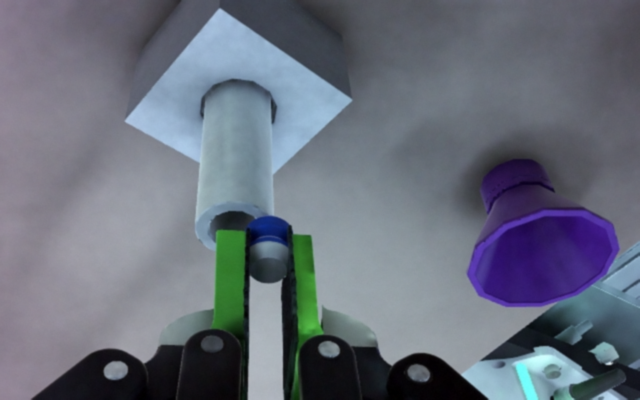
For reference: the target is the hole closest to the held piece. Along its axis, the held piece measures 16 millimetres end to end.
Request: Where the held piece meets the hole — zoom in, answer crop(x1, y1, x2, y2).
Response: crop(180, 140, 380, 340)
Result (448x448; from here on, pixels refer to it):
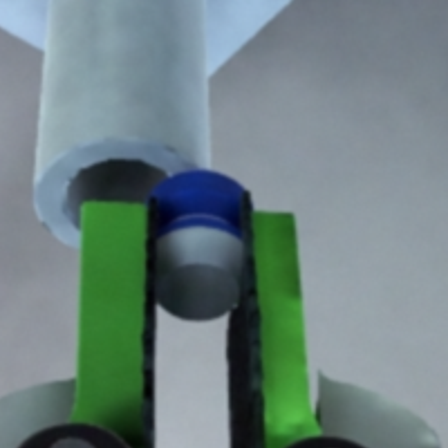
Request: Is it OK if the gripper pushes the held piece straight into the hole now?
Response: Not yet. Tilt the held piece's back end 4 deg to the far side, pivoting on its leading end. Shift the held piece 9.4 mm left and 5.4 mm to the far side. Then slide it straight in.
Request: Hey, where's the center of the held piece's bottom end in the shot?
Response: (199, 197)
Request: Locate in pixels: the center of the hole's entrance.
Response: (122, 201)
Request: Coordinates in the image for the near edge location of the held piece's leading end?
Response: (200, 161)
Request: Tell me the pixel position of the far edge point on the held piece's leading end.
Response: (198, 232)
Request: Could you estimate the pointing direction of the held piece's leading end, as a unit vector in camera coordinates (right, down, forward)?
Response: [-0.05, -0.64, 0.76]
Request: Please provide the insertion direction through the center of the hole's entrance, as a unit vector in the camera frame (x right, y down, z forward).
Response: [-0.06, -0.70, 0.71]
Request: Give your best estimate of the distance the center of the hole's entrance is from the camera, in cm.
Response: 20.4 cm
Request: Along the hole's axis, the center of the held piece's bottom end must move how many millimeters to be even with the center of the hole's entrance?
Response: 4.5 mm
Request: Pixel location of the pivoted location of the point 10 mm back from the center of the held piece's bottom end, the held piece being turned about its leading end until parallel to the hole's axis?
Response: (200, 260)
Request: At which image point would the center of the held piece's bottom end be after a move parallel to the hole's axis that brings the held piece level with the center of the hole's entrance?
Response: (198, 171)
